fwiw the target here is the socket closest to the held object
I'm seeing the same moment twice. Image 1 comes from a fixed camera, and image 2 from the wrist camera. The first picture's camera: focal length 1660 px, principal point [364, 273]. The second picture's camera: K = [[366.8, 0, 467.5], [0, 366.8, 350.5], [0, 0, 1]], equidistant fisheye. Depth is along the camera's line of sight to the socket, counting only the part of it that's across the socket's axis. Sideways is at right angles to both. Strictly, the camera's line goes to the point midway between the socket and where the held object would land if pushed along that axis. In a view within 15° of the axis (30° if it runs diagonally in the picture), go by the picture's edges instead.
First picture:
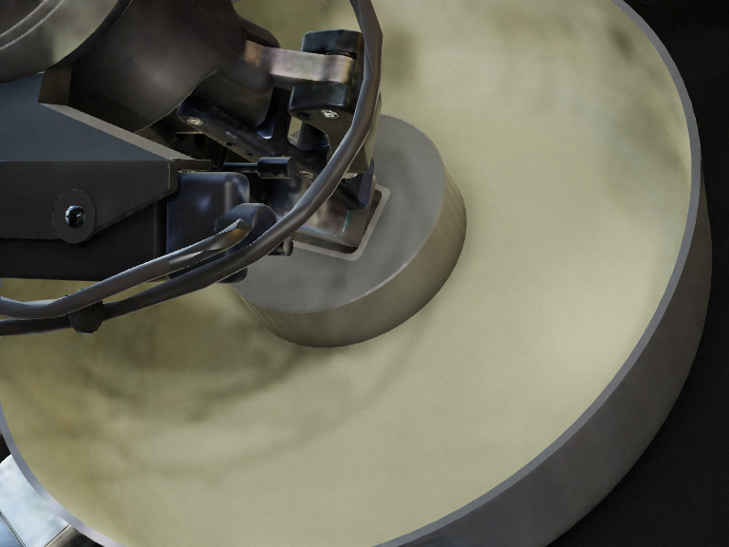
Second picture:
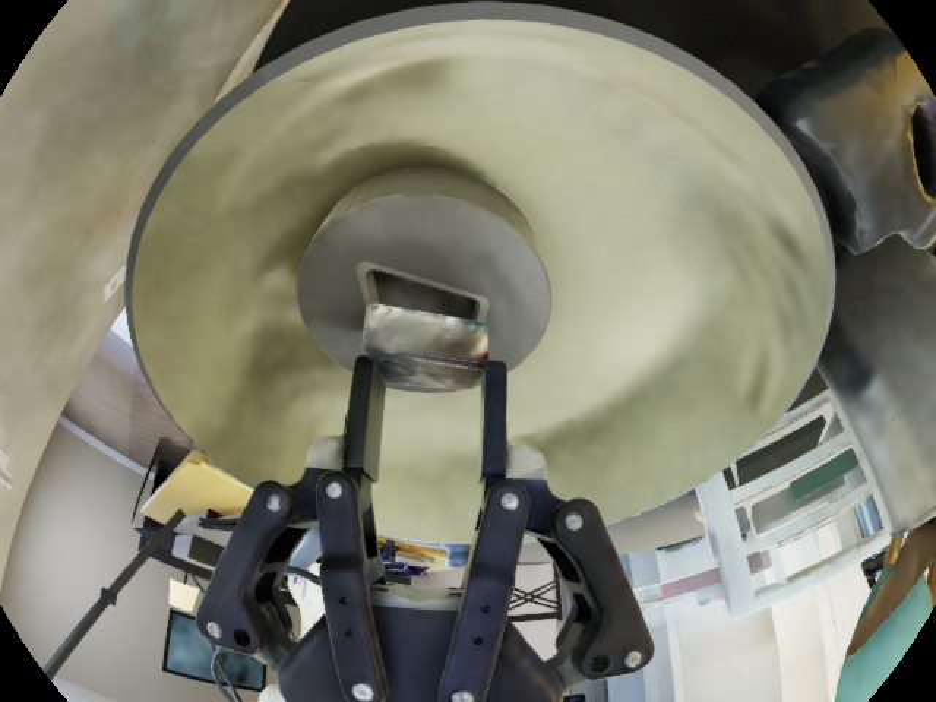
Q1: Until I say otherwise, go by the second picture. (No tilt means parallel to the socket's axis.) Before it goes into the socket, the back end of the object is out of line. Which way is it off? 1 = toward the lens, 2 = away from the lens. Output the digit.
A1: 2

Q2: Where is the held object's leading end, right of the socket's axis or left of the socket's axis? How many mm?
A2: Right, 2.9 mm

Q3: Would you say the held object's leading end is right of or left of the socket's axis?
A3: Right

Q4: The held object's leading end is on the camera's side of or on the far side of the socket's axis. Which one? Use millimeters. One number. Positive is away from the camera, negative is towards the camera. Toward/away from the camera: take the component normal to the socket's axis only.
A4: -0.5

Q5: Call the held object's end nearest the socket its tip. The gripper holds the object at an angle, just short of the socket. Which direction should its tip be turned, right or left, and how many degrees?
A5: Right, 4 degrees
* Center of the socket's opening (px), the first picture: [328, 208]
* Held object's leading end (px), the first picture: [327, 196]
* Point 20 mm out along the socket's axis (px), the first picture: [308, 178]
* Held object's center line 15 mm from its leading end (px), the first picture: [310, 184]
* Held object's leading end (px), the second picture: [427, 331]
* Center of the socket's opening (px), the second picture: [421, 316]
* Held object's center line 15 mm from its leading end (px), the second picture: [425, 370]
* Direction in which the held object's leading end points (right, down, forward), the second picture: [-0.01, -0.92, 0.40]
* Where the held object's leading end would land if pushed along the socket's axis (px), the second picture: [428, 316]
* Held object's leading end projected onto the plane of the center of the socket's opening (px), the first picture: [335, 208]
